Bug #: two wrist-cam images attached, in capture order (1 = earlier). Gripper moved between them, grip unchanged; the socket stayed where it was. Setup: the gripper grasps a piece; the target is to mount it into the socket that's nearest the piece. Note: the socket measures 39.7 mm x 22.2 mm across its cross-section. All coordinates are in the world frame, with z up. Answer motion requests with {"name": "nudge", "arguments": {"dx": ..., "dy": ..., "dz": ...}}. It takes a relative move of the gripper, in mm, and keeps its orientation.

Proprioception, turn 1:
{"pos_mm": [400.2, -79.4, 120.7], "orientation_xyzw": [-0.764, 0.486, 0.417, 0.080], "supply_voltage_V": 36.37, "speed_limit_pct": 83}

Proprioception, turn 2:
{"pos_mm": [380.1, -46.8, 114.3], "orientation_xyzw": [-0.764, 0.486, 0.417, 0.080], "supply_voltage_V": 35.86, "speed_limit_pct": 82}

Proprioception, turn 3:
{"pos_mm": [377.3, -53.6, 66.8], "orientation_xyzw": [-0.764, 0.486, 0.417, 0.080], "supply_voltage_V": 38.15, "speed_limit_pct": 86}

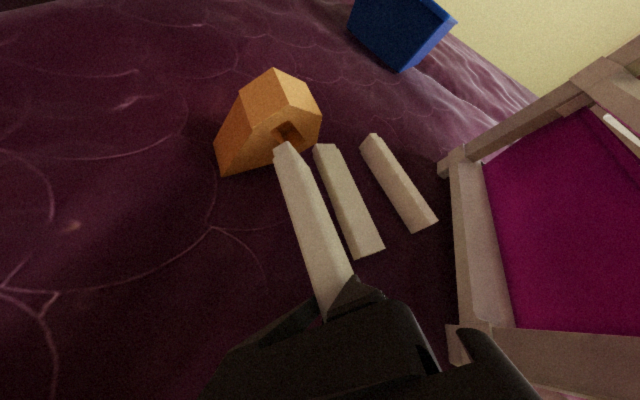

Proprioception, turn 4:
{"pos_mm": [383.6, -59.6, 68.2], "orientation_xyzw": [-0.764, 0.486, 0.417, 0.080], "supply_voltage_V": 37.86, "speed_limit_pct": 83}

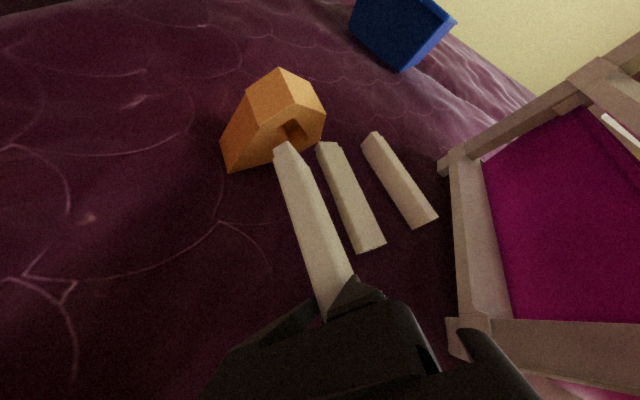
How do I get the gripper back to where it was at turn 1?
{"name": "nudge", "arguments": {"dx": 16.6, "dy": -19.8, "dz": 52.5}}

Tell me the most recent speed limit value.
83%

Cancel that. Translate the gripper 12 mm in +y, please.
{"name": "nudge", "arguments": {"dx": 0.0, "dy": 12.0, "dz": 0.0}}
